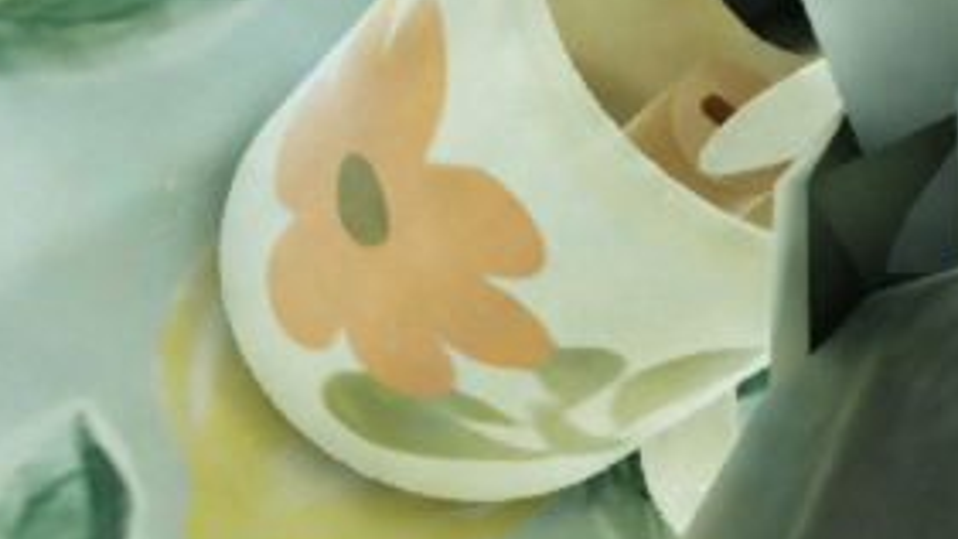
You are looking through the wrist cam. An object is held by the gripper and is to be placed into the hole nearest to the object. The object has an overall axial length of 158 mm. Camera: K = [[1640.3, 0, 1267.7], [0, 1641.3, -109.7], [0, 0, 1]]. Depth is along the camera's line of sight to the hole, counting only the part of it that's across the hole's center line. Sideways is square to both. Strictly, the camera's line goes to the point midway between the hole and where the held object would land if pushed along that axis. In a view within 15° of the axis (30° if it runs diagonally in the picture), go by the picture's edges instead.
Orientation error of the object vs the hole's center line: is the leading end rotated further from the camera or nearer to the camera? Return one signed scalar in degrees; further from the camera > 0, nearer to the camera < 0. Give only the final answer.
-5

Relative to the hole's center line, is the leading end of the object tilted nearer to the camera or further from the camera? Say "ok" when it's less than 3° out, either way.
nearer

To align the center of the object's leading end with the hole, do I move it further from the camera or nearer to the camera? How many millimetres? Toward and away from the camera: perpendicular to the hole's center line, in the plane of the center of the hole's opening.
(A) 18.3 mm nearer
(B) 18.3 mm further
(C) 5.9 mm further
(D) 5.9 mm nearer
B

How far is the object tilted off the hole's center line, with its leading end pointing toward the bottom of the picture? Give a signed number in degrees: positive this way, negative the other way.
-9

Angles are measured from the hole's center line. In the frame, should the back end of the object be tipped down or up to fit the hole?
up

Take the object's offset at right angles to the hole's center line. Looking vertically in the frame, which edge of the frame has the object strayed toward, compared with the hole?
The bottom edge

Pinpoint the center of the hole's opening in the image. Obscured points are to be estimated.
(737, 125)

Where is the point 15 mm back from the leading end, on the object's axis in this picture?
(772, 129)

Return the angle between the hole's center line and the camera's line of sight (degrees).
40

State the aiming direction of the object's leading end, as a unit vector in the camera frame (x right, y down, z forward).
[-0.81, 0.42, 0.41]

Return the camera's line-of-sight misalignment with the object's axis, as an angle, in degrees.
45

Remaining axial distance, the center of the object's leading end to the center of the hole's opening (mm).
10.2 mm

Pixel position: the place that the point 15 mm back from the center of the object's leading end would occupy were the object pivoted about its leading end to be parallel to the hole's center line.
(756, 121)

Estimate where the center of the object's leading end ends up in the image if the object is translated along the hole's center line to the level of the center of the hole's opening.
(667, 195)
